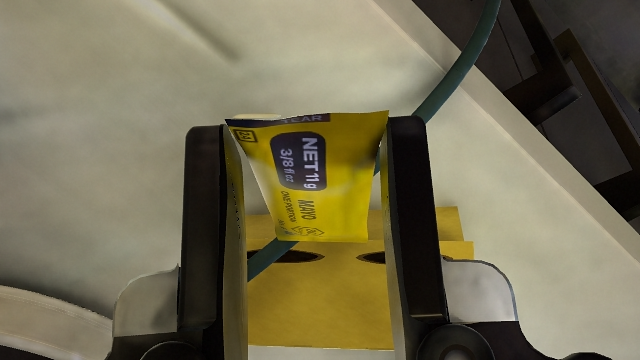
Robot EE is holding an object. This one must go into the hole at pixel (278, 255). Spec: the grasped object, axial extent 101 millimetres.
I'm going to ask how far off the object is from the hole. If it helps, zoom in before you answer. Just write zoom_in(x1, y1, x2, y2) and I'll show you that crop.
zoom_in(180, 60, 480, 360)
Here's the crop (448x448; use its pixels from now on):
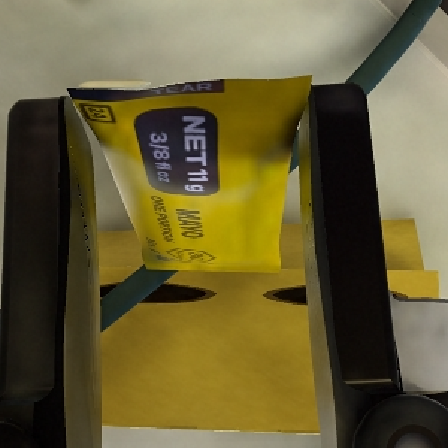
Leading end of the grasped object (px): (212, 270)
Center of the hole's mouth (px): (146, 291)
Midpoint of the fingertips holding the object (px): (192, 116)
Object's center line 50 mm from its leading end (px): (204, 202)
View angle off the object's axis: 13°
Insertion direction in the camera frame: [0.13, 0.27, 0.95]
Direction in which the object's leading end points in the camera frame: [0.03, 0.32, 0.95]
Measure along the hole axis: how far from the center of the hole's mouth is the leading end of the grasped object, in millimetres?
Hard to tell from nearly end-on: probably 20 to 45 mm. A look from the side would help.
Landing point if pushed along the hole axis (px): (227, 291)
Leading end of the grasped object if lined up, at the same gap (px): (121, 270)
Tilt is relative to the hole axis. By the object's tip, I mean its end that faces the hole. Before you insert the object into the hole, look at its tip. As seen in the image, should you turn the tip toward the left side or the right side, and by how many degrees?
The right side, 6 degrees
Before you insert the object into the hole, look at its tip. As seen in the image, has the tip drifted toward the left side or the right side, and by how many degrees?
The left side, 6 degrees
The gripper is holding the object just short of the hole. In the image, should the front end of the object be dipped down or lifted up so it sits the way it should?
up
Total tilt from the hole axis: 6°
